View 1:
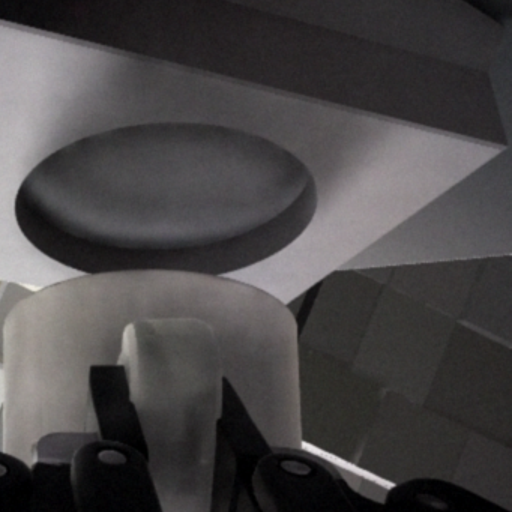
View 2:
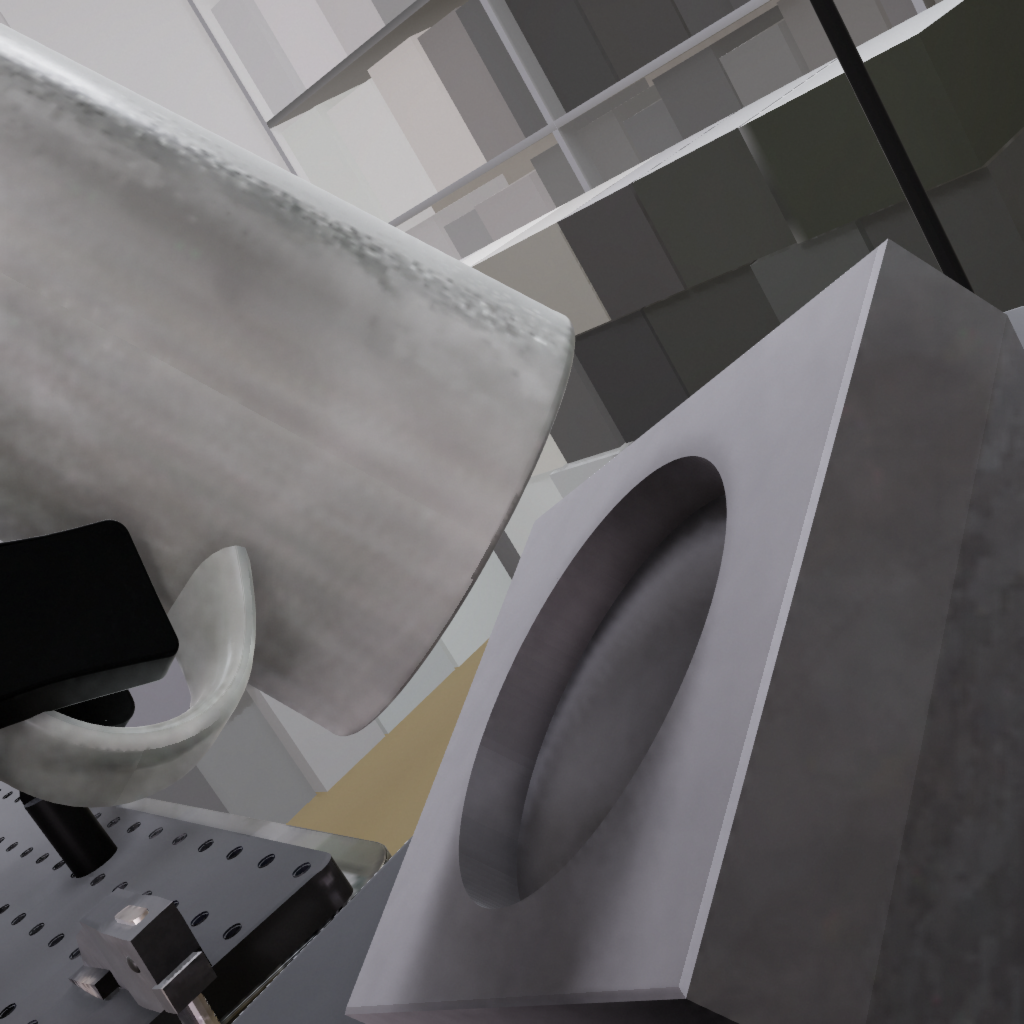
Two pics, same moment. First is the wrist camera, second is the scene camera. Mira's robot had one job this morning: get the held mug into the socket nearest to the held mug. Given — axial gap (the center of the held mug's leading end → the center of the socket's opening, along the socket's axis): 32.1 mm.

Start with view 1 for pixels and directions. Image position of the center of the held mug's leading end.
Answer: (146,332)
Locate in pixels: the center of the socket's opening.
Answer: (161,215)
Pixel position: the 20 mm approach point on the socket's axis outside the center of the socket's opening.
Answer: (163,274)
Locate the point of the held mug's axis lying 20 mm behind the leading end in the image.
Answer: (147,397)
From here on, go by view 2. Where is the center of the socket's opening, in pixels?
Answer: (582,672)
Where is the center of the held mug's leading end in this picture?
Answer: (453,525)
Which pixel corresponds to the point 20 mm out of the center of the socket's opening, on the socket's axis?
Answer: (485,622)
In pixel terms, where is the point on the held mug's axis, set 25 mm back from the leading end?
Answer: (329,457)
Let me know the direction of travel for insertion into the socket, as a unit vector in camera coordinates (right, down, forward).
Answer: [0.86, 0.47, 0.22]
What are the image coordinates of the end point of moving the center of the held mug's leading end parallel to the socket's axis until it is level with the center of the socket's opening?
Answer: (603,605)
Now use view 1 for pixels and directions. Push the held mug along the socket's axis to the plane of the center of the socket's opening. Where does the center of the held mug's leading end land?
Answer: (144,237)
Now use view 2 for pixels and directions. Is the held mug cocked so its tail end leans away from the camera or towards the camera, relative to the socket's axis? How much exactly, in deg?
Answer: 0°
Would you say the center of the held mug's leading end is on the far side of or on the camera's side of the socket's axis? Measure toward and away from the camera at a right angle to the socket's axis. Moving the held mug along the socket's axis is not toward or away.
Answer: Far side
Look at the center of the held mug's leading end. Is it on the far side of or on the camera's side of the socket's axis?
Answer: Far side
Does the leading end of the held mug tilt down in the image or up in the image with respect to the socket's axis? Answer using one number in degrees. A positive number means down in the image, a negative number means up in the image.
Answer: 1
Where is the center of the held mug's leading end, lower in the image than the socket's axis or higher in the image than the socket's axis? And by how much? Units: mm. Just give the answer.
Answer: 12.5 mm higher
